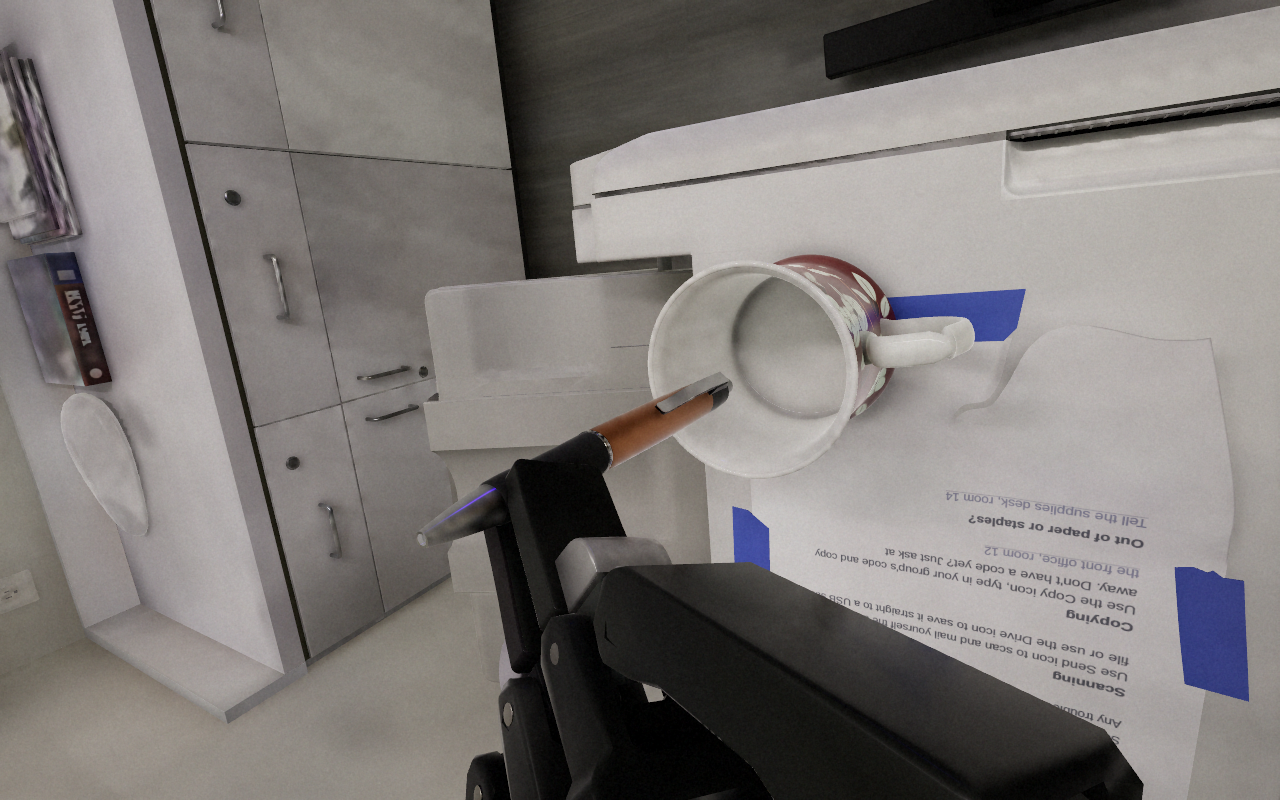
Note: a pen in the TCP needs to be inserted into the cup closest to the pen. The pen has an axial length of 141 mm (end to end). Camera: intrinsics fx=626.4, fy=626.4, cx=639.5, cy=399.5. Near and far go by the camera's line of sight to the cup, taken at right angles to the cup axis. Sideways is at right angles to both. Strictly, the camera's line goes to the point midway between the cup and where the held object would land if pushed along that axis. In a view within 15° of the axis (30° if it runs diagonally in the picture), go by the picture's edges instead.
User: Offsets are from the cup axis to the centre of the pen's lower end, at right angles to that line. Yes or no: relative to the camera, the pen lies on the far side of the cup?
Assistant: No

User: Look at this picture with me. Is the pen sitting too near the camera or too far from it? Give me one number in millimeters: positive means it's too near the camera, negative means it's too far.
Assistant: +5 mm

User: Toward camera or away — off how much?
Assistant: 5 mm toward the camera.
